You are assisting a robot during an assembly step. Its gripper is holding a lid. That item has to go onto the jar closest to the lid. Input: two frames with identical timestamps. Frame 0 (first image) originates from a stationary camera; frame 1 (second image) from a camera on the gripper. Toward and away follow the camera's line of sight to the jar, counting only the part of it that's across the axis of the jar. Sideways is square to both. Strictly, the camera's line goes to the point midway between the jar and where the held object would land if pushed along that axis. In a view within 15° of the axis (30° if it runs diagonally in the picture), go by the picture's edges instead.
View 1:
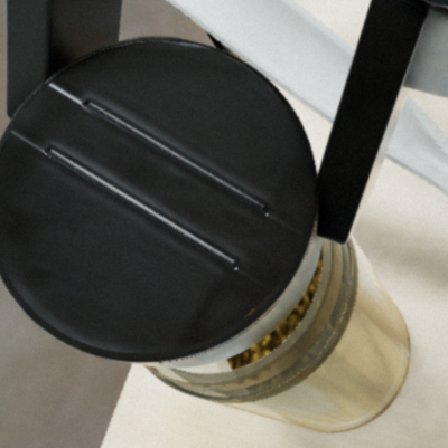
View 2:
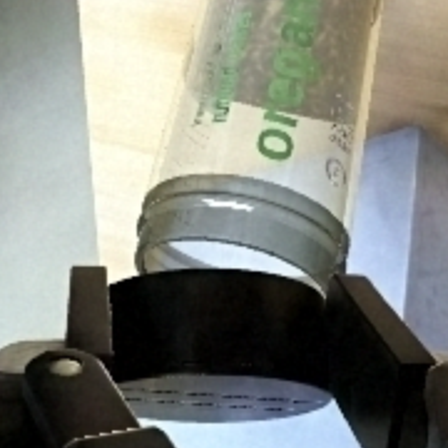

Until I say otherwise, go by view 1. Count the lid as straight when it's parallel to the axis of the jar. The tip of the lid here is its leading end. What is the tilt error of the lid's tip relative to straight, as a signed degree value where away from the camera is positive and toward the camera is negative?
+15°

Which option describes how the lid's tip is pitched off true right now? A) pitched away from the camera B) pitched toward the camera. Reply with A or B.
A

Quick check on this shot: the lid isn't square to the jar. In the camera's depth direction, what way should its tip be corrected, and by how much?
Toward the camera, 15°

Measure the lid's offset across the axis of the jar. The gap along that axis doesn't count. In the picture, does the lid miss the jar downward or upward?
It misses upward in the picture.

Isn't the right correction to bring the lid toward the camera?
Yes

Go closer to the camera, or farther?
Closer.

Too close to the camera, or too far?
Too far.
